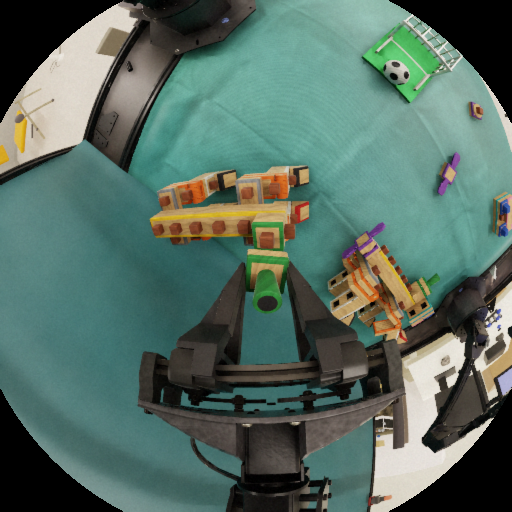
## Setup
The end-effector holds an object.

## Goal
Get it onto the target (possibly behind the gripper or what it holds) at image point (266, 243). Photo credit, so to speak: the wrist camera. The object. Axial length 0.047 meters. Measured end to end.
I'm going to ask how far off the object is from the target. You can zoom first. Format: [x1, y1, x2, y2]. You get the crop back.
[210, 200, 330, 320]
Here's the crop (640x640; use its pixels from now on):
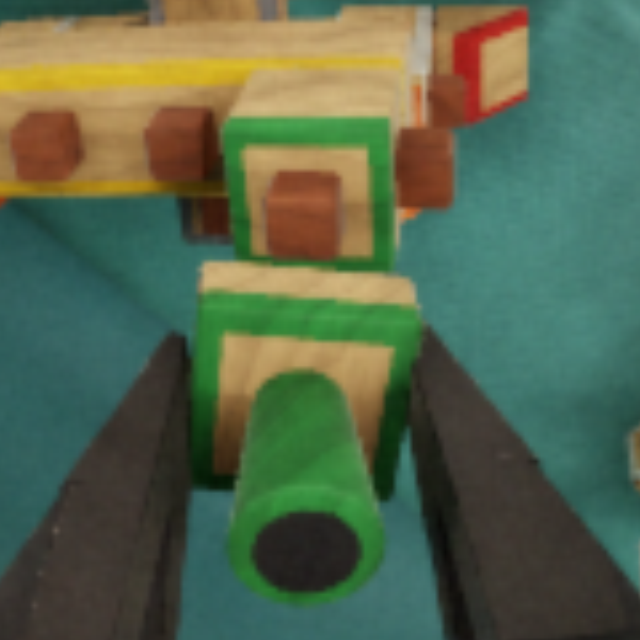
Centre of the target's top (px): [299, 232]
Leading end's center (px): [297, 357]
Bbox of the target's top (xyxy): [261, 201, 336, 263]
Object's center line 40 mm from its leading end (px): [304, 516]
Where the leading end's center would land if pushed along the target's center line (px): [326, 249]
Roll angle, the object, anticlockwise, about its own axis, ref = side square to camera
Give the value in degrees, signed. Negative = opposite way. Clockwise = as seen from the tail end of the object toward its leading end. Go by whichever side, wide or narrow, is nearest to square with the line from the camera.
-9
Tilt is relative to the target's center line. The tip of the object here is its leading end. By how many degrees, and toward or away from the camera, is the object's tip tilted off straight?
10 degrees, away from the camera.
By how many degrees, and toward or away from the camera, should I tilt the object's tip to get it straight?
10 degrees, toward the camera.
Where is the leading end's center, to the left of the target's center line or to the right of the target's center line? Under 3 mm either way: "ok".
Right
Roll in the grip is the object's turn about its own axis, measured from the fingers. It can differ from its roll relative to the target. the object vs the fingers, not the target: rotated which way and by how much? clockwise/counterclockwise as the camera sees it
clockwise, 9°
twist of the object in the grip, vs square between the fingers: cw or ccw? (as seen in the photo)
cw
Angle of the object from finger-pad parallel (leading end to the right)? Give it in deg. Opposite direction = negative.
0
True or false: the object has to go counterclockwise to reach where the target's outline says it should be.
True.
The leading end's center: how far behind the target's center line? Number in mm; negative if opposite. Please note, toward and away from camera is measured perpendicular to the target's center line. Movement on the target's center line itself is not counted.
1.9
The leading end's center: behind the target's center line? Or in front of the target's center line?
Behind
